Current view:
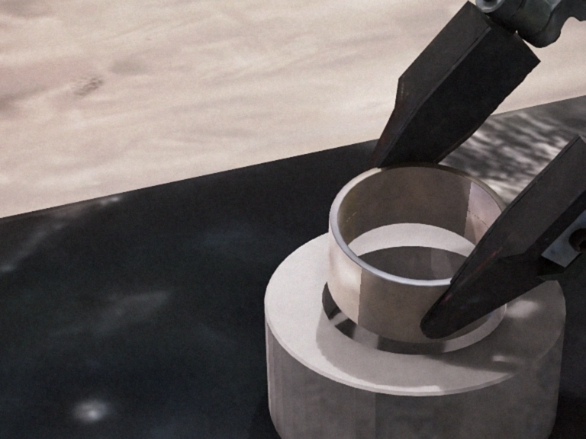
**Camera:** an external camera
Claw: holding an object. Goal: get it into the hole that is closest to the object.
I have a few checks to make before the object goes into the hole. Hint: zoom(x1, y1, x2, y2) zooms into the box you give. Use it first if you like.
zoom(210, 79, 570, 439)
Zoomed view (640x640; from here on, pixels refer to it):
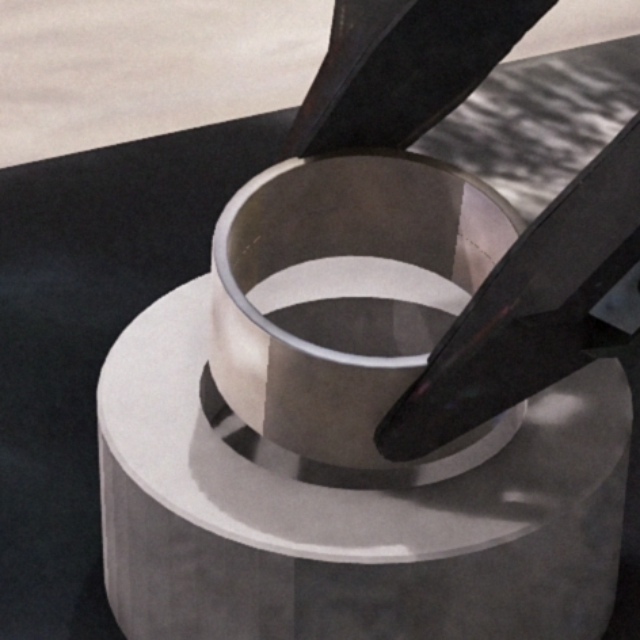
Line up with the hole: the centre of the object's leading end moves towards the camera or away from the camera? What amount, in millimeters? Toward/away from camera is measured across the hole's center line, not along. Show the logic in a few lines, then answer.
Lower end at [364, 354], hole at [363, 388]
Gap along the axis ≈ 5.7 mm
Pushed straight in, it lands at [363, 387]
Its miss has a component of 1.5 px away from the camera
Scale that way ≈ 4.2 px/mm
Offset = 1.5 / 4.2 = 0.4 mm
Final answer: 0.4 mm towards
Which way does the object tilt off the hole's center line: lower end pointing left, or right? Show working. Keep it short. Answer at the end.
Lower end at [364, 354]
10 mm back along its center line: [370, 302]
If it were straight, that would be at [366, 294]
The difference has a component of 4.3 px right
At about 7.33 px/mm, that's 4.3 / 7.33 = 0.6 mm
Its rear end leans asin(0.6 / 10) = 3° that way, so its lower end points left
Final answer: left
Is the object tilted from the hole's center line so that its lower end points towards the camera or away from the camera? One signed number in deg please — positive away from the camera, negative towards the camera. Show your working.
Lower end at [364, 354]
10 mm back along its center line: [370, 302]
If it were straight, that would be at [366, 294]
The difference has a component of 6.8 px towards the camera
At about 4.1 px/mm, that's 6.8 / 4.1 = 1.7 mm
Its rear end leans asin(1.7 / 10) = 10° that way, so its lower end points away from the camera
Final answer: 10
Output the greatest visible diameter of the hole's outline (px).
328
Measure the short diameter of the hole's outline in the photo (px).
192
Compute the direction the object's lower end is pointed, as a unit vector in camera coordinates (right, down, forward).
[-0.02, 0.73, 0.68]
